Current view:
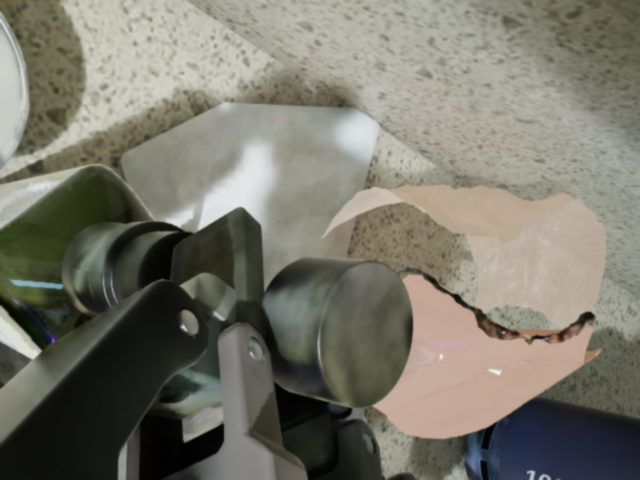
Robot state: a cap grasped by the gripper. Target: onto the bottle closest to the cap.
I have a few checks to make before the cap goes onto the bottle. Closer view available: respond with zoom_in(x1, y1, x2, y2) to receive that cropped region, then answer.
zoom_in(100, 150, 430, 480)
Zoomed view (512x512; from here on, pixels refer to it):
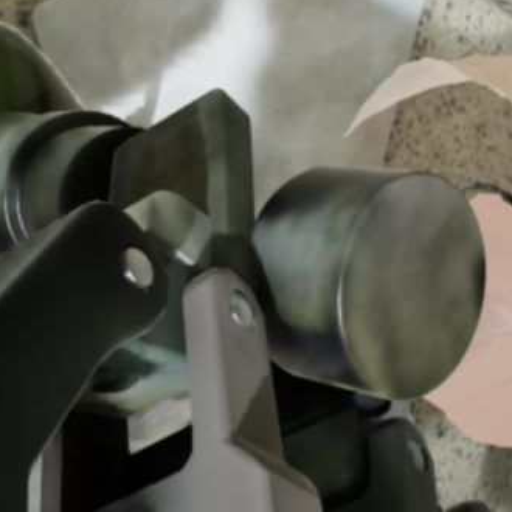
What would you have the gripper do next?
Swing the cap's back end 10.6° closer to the camera, pivoting on its leading end. Shift the cap 5.7 mm up in the image and 13.8 mm closer to the camera. Then slide it straight on.
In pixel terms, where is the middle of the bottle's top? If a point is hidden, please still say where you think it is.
(132, 202)
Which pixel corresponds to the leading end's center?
(317, 269)
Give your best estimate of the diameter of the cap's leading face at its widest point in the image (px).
210
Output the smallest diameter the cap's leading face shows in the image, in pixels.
146
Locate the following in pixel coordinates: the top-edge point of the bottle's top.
(146, 127)
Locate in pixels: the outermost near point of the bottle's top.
(60, 190)
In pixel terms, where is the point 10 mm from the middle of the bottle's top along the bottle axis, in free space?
(160, 206)
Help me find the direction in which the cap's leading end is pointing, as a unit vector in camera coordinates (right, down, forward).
[-0.72, -0.03, 0.69]
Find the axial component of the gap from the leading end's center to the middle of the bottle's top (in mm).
34.4
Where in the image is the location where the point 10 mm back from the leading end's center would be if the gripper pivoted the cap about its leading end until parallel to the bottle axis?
(358, 277)
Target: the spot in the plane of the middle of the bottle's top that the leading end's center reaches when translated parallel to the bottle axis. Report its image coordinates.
(201, 248)
